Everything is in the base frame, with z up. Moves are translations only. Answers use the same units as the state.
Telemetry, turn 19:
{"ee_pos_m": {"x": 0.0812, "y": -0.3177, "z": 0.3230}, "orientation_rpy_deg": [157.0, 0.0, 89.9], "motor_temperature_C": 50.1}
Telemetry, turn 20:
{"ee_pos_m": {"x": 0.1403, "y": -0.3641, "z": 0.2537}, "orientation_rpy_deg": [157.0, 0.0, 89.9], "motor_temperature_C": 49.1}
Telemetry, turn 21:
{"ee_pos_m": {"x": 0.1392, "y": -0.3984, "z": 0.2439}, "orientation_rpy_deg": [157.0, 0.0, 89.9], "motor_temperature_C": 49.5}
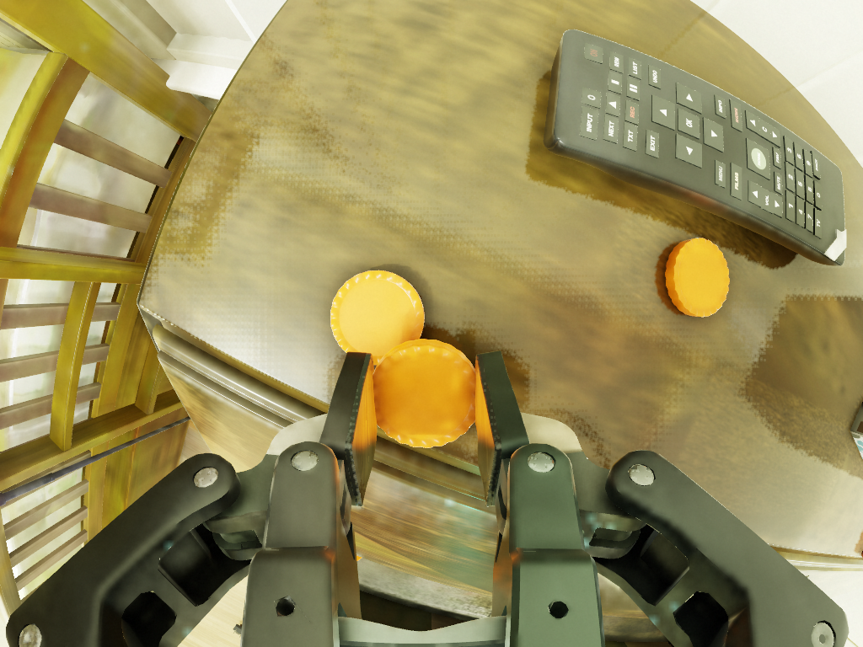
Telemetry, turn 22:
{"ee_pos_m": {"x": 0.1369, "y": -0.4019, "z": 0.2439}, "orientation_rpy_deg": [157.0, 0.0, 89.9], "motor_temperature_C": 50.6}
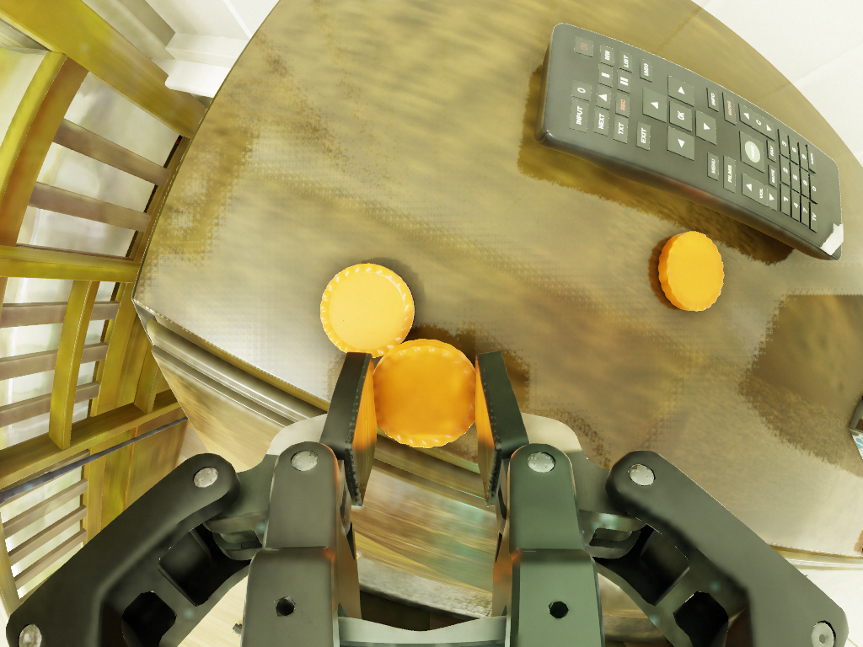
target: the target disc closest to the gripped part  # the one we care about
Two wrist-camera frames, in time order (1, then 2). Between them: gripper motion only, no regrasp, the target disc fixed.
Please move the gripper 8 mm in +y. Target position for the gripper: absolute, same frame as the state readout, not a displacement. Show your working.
Now at {"x": 0.1369, "y": -0.4019, "z": 0.2439}
Move by {"x": 0.0000, "y": 0.0080, "z": 0.0000}
x: 0.1369 + 0.0000 = 0.1369
y: -0.4019 + 0.0080 = -0.3939
z: 0.2439 + 0.0000 = 0.2439
So: {"x": 0.1369, "y": -0.3939, "z": 0.2439}
